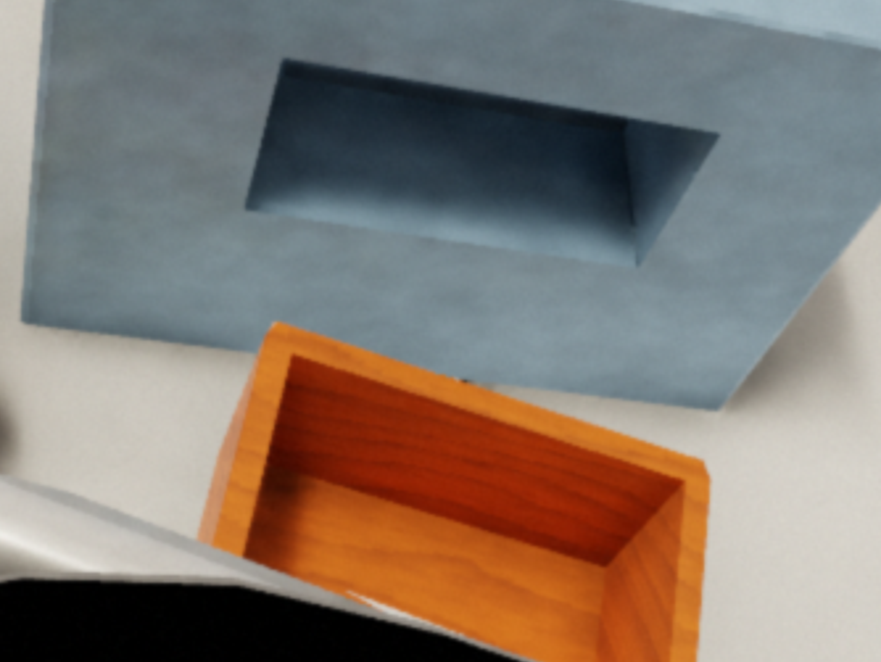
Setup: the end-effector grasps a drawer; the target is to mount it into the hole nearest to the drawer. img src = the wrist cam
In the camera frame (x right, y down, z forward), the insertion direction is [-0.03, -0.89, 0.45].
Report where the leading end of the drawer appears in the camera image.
(461, 444)
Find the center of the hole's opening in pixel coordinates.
(476, 172)
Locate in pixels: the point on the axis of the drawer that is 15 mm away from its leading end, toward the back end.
(443, 551)
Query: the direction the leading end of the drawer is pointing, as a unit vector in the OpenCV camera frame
[0.15, -0.86, 0.48]
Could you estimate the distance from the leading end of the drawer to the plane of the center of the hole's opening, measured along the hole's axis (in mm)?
37.3
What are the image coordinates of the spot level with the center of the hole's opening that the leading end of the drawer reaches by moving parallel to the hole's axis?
(448, 199)
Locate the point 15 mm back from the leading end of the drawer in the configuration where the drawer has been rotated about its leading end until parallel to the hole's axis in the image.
(467, 555)
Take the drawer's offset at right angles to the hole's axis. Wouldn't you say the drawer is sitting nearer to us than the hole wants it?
No
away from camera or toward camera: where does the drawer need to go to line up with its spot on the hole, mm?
toward camera, 4.8 mm
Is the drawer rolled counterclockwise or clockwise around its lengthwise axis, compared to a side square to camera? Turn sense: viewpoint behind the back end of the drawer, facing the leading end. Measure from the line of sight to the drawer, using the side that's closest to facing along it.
clockwise
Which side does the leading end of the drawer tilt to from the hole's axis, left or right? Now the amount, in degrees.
10 degrees right
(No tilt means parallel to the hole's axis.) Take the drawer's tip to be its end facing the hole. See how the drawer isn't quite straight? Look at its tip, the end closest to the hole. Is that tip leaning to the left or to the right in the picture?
Right
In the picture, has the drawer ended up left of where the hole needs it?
Yes
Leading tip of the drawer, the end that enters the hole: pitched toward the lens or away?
Away
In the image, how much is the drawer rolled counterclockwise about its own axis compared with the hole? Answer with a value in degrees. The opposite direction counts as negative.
-3
